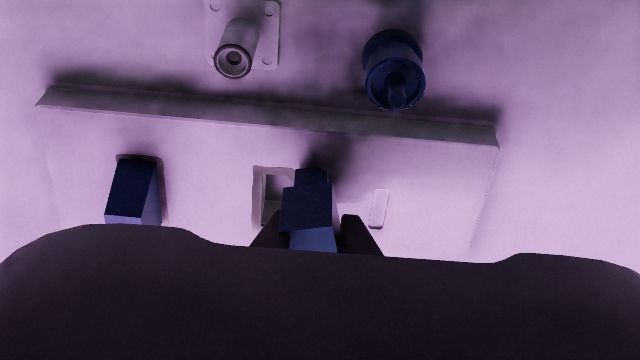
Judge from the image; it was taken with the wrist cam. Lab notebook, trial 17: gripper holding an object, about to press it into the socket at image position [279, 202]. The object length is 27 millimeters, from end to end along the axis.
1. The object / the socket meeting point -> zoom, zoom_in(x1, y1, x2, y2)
zoom_in(230, 90, 410, 270)
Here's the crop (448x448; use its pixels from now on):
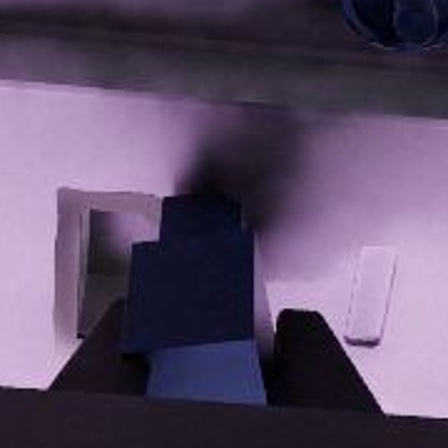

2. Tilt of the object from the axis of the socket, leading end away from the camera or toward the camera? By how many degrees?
away, 1°

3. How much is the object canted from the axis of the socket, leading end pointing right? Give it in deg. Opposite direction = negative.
-1

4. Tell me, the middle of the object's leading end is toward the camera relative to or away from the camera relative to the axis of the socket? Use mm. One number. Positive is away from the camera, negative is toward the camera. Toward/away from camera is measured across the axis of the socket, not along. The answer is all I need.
-6

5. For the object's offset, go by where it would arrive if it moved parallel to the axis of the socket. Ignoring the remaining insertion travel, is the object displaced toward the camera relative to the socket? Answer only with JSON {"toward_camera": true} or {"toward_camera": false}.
{"toward_camera": true}

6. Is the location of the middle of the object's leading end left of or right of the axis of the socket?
right

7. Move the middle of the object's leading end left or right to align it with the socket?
left
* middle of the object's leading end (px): (213,255)
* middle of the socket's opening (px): (123,280)
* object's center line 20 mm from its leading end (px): (208,383)
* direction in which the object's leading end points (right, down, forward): [0.02, -0.59, 0.81]
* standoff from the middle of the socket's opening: 2 mm
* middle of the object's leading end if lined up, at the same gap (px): (122,291)
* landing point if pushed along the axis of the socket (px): (214,243)
